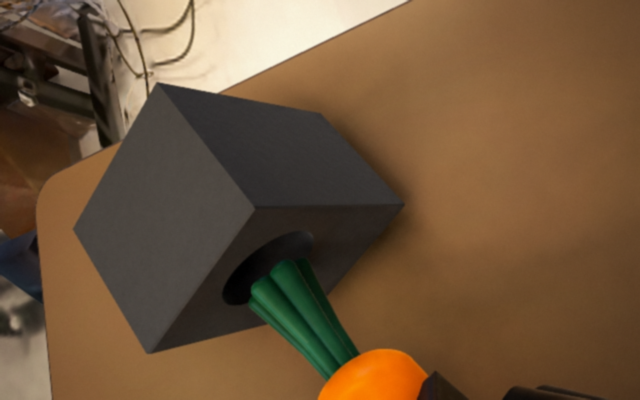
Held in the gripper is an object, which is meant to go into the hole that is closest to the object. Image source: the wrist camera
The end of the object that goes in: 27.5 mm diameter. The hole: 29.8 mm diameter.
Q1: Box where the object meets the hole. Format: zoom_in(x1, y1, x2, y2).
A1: zoom_in(140, 130, 410, 400)
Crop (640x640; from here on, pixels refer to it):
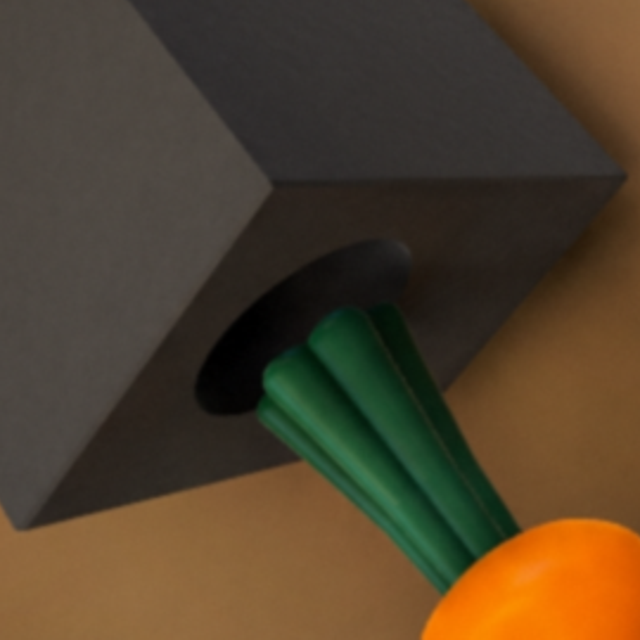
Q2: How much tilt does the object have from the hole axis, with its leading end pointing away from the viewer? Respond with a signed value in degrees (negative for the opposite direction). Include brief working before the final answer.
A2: If it were straight, the object would be seen about 68° from end-on
It's seen about 68° from end-on
Its tail end leans 68 - 68 = 0°
Answer: 0
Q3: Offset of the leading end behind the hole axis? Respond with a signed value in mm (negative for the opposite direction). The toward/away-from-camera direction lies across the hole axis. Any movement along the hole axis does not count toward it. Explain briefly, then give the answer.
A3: Leading end at (319, 351), hole at (306, 329)
Gap along the axis ≈ 2.3 mm
Pushed straight in, it lands at (308, 336)
Its miss has a component of 6.5 px away from the viewer
Scale that way ≈ 3.32 px/mm
Offset = 6.5 / 3.32 = 2.0 mm
Answer: +2.0
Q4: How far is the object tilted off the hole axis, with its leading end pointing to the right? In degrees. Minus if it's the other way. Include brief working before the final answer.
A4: Leading end at (319, 351)
30 mm back along its center line: (478, 556)
If it were straight, that would be at (476, 559)
The difference has a component of 3.3 px to the right
At about 9.43 px/mm, that's 3.3 / 9.43 = 0.3 mm
Its tail end leans asin(0.3 / 30) = 1° that way, so its leading end points to the left
Answer: -1
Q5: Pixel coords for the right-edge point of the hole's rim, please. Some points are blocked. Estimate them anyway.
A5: (409, 251)
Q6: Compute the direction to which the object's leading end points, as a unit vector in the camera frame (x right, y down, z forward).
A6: [-0.60, -0.68, 0.43]
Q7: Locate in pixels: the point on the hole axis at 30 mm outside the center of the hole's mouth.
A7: (462, 537)
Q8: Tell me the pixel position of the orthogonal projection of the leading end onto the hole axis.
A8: (318, 344)
